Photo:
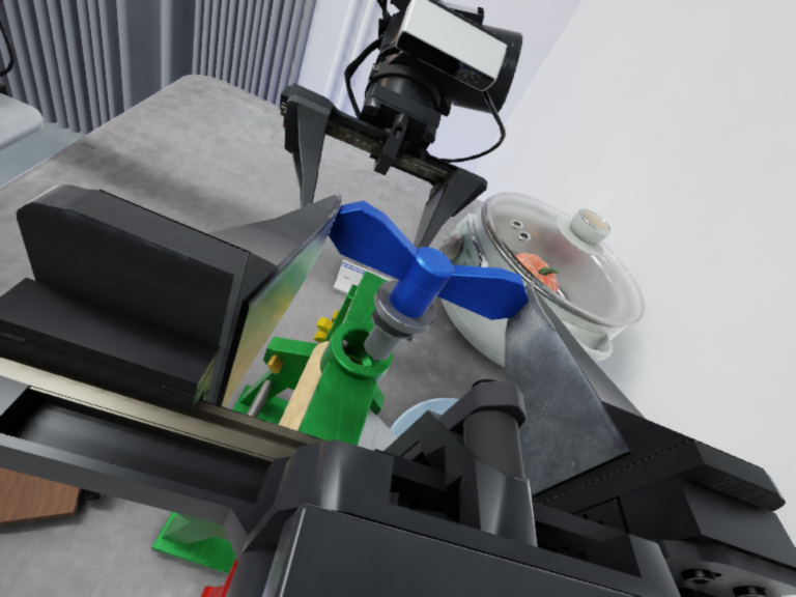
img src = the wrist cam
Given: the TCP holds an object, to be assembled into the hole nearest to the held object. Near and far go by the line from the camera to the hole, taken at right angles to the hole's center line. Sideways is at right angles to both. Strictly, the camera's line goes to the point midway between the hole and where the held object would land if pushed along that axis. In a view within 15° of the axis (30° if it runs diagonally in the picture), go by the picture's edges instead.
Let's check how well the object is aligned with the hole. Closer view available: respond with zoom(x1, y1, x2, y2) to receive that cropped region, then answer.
zoom(300, 240, 460, 400)
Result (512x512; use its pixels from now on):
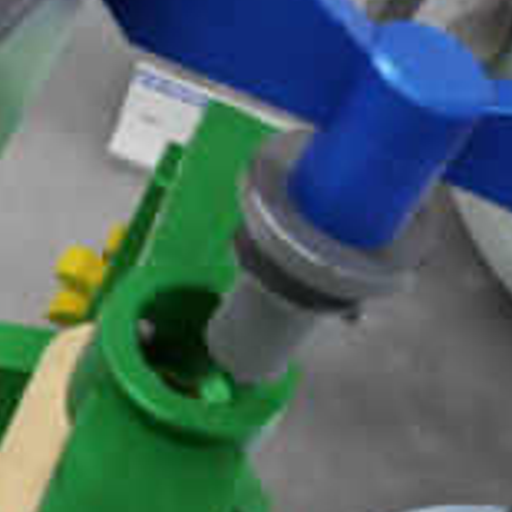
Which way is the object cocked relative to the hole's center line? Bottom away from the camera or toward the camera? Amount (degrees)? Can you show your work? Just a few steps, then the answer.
Bottom at x=243, y=353
50 mm back along its center line: x=423, y=77
If it were straight, that would be at x=416, y=93
The difference has a component of 17.5 px away from the camera
At about 5.34 px/mm, that's 17.5 / 5.34 = 3.3 mm
Its upper end leans asin(3.3 / 50) = 4° that way, so its bottom points toward the camera
Final answer: Toward, 4 deg
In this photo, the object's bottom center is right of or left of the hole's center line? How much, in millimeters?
Right, 5.6 mm
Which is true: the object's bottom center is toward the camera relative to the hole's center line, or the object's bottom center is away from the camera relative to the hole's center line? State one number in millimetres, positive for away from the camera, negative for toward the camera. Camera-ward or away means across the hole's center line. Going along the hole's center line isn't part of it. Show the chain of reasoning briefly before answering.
Bottom at x=243, y=353, hole at x=203, y=339
Gap along the axis ≈ 10.8 mm
Pushed straight in, it lands at x=214, y=395
Its miss has a component of 41.0 px toward the camera
Scale that way ≈ 5.6 px/mm
Offset = 41.0 / 5.6 = 7.3 mm
Final answer: -7.3
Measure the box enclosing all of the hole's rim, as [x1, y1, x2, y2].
[136, 282, 268, 400]
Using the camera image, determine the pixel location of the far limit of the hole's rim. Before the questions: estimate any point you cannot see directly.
x=232, y=295
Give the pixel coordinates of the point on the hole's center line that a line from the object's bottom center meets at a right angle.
x=230, y=295
